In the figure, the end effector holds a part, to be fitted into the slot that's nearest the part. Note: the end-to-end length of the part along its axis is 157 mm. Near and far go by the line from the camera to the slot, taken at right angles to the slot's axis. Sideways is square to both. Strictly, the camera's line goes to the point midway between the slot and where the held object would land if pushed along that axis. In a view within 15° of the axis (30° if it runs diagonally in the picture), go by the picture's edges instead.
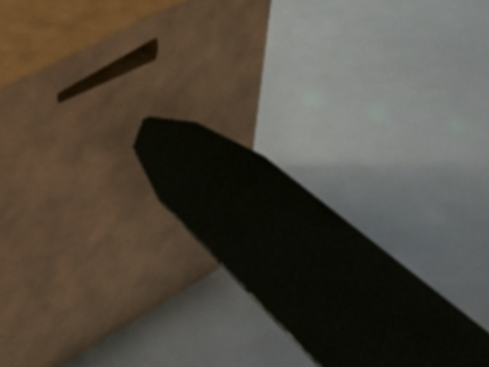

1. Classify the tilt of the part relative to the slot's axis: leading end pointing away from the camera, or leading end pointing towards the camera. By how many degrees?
9 deg away
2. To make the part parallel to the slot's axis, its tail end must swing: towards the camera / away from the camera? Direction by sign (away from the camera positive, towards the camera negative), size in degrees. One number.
+9
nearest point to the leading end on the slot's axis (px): [158, 110]
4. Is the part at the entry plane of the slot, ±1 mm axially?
no
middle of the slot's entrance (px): [108, 75]
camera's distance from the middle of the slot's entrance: 13.5 cm
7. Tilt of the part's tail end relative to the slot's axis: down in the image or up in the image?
down
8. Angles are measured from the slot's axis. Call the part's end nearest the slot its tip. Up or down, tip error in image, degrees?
Up 5°
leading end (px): [146, 118]
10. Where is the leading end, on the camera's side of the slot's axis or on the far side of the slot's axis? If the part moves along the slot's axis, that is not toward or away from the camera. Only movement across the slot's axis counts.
camera's side
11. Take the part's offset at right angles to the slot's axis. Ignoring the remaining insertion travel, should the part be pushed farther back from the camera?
Yes.
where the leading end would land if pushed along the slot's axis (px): [96, 82]
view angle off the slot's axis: 51 deg
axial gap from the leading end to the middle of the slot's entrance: 11.2 mm
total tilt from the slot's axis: 10 deg
